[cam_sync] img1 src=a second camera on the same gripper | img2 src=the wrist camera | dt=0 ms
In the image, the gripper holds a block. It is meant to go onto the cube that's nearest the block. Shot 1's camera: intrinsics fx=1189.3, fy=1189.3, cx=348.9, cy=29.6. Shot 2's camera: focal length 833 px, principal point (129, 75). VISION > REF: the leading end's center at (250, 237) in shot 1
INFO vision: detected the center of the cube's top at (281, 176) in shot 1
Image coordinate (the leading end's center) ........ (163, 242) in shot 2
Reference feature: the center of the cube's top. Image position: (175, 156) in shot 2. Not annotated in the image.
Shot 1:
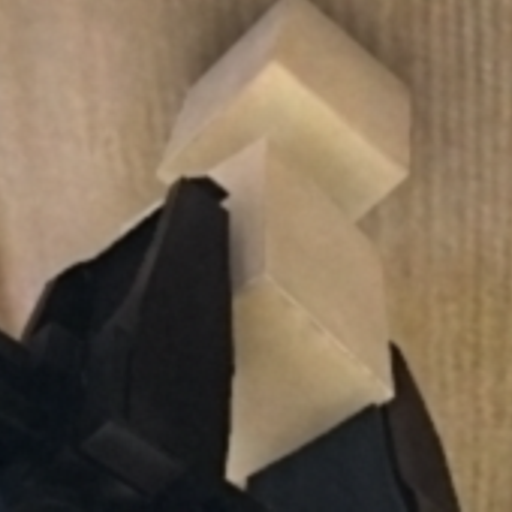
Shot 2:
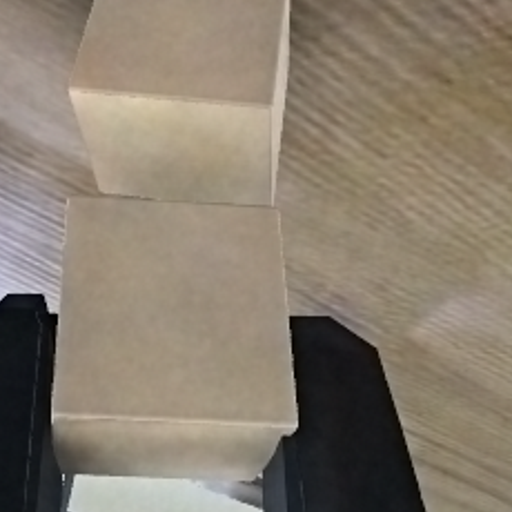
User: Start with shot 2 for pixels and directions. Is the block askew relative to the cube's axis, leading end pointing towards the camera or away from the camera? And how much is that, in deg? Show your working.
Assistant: If it were straight, the block would be seen about 65° from end-on
It's seen about 64° from end-on
Its tail end leans 65 - 64 = 1° towards the camera, so its leading end points away from the camera
Final answer: 1° away
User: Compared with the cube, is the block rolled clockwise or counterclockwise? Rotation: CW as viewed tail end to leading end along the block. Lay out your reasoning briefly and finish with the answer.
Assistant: Across its leading end, its midline runs from (67, 238) to (259, 247)
Matched to the cube, that would run from (68, 246) to (261, 239)
So it's rolled about 11° clockwise
Final answer: Clockwise
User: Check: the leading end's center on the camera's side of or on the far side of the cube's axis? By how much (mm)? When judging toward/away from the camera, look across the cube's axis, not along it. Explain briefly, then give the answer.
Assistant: Shot 2: leading end at (163, 242), cube at (175, 156)
Shot 1: leading end at (250, 237), cube at (281, 176)
Let g be the gap along the axis, d the offset away from shot 2's camera, and s the offset to the right in shot 2
s ≈ 0.7 mm
In shot 2 it looks 13.1 mm out along the axis: 0.85 g + 0.52 d = 13.1
In shot 1 it looks -2.9 mm across the axis (right is positive): -0.68 d + 0.73 s = -2.9
Solving: g = 12.3 mm, d = 5.0 mm
Final answer: 5.0 mm to the far side
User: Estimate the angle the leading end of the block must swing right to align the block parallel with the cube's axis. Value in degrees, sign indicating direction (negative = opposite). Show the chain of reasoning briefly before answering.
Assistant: Leading end at (163, 242)
20 mm back along its center line: (163, 378)
If it were straight, that would be at (139, 375)
The difference has a component of 24.7 px right
At about 7.4 px/mm, that's 24.7 / 7.4 = 3.3 mm
Its tail end leans asin(3.3 / 20) = 9° that way, so its leading end points left
Final answer: 9
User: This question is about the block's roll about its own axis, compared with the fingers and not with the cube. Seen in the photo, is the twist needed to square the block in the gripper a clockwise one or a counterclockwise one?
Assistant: It's a counterclockwise twist.
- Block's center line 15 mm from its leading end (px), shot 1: (249, 307)
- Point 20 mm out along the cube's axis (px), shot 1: (267, 248)
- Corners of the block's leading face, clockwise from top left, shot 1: (115, 226), (266, 130), (381, 247), (235, 331)
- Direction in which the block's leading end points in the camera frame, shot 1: [-0.06, -0.53, 0.85]
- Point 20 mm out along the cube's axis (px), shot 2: (152, 276)
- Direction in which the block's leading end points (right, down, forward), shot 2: [0.03, -0.80, 0.60]
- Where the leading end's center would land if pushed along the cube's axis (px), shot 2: (176, 172)
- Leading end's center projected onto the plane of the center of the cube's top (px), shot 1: (260, 193)
